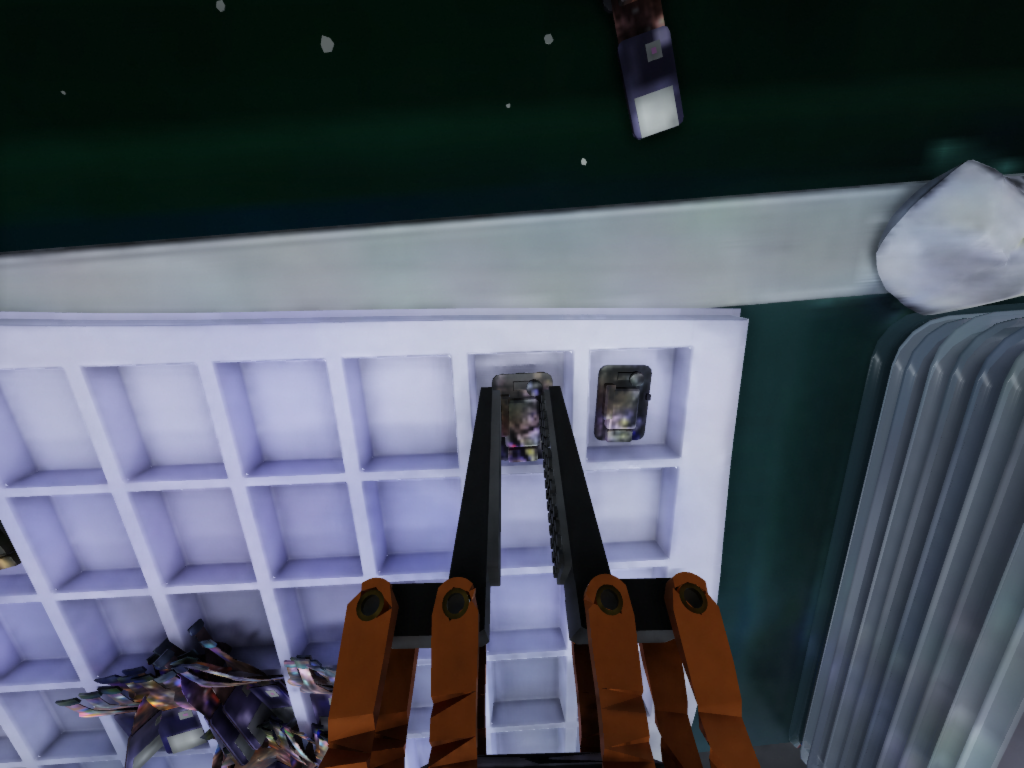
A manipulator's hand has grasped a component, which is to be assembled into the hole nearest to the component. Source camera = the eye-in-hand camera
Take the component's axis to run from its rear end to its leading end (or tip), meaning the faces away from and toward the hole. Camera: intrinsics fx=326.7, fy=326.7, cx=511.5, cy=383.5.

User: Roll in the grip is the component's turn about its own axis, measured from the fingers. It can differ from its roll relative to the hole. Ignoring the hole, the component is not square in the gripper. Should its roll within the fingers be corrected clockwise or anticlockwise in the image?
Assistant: Clockwise
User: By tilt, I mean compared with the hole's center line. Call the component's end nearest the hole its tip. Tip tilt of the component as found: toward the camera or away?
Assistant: As found, the tip is tilted 3° away from the camera.
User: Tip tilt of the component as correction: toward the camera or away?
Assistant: As correction, the tip should be tilted 3° toward the camera.
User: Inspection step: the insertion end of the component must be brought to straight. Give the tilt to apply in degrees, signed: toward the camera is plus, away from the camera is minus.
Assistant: 3°
